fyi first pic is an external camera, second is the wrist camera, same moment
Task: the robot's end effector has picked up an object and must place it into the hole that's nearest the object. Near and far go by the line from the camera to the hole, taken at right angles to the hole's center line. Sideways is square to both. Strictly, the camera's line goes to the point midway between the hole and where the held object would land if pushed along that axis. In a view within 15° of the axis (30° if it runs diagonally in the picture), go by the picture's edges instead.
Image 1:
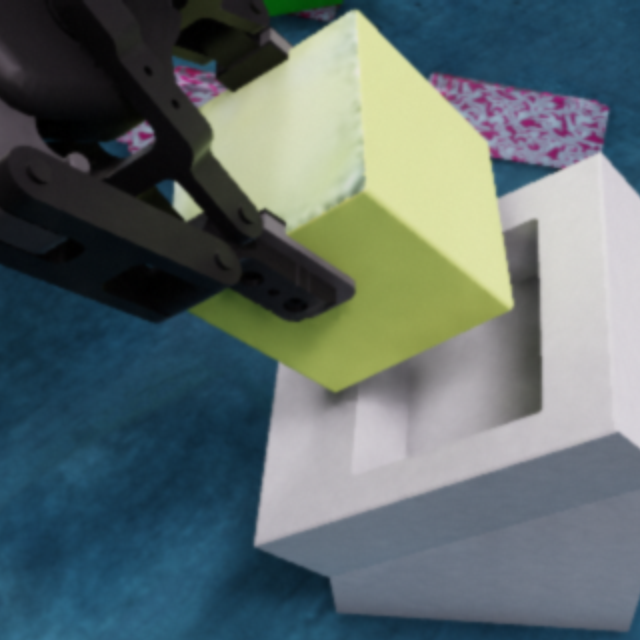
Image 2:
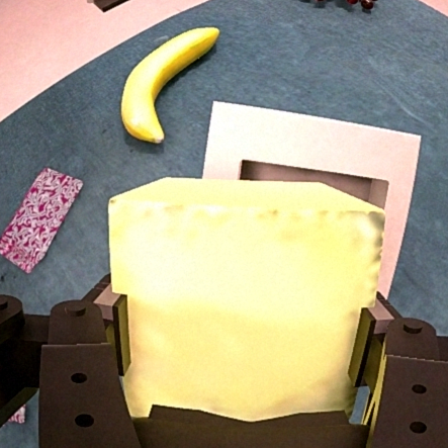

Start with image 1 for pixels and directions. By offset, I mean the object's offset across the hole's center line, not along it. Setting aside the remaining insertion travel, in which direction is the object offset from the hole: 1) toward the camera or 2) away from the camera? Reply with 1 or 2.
2
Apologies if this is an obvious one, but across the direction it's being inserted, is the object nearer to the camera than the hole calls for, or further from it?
further
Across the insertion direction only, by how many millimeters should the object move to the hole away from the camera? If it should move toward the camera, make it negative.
-26.7 mm
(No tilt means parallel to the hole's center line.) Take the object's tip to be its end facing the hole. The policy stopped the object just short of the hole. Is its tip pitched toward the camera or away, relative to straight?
Its tip is pitched away from the camera.
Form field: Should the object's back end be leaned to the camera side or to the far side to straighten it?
The back end should be leaned 3° to the far side.
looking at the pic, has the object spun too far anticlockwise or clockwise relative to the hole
anticlockwise
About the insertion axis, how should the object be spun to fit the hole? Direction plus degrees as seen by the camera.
CW 6°
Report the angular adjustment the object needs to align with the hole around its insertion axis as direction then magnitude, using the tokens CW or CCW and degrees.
CW 6
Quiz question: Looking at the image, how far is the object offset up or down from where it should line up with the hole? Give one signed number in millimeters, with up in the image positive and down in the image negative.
+14.2 mm
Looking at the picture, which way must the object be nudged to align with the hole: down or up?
Down
